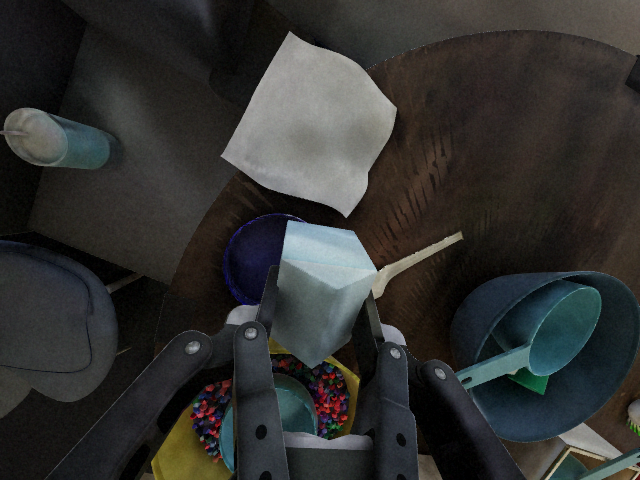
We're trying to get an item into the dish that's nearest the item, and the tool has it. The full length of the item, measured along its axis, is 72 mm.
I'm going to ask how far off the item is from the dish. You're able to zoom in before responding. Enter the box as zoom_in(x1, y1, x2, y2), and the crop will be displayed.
zoom_in(200, 100, 500, 400)
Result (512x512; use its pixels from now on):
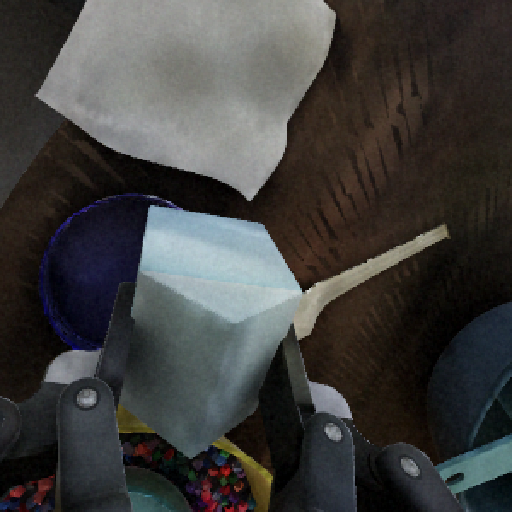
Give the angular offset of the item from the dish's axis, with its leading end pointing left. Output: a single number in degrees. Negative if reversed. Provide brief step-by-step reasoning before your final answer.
Leading end at (194, 266)
50 mm back along its center line: (207, 343)
If it were straight, that would be at (212, 311)
The difference has a component of 6.2 px left
At about 3.17 px/mm, that's 6.2 / 3.17 = 2.0 mm
Its rear end leans asin(2.0 / 50) = 2° that way, so its leading end points right
Answer: -2
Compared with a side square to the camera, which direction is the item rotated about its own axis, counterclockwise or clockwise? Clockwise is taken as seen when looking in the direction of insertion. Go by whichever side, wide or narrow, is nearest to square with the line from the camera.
clockwise
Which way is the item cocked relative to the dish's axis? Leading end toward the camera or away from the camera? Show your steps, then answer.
Leading end at (194, 266)
50 mm back along its center line: (207, 343)
If it were straight, that would be at (212, 311)
The difference has a component of 33.7 px away from the camera
At about 2.95 px/mm, that's 33.7 / 2.95 = 11.4 mm
Its rear end leans asin(11.4 / 50) = 13° that way, so its leading end points toward the camera
Answer: toward
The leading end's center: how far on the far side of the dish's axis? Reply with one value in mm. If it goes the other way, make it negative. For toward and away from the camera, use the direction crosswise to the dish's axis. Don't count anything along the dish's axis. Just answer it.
-16.1
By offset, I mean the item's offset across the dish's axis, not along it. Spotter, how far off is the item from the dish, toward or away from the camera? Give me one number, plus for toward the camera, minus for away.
+16.1 mm
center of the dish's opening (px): (131, 284)
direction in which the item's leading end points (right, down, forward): [-0.10, -0.43, 0.90]
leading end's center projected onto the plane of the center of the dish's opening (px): (188, 250)
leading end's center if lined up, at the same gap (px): (128, 307)
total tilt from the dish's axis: 13 degrees
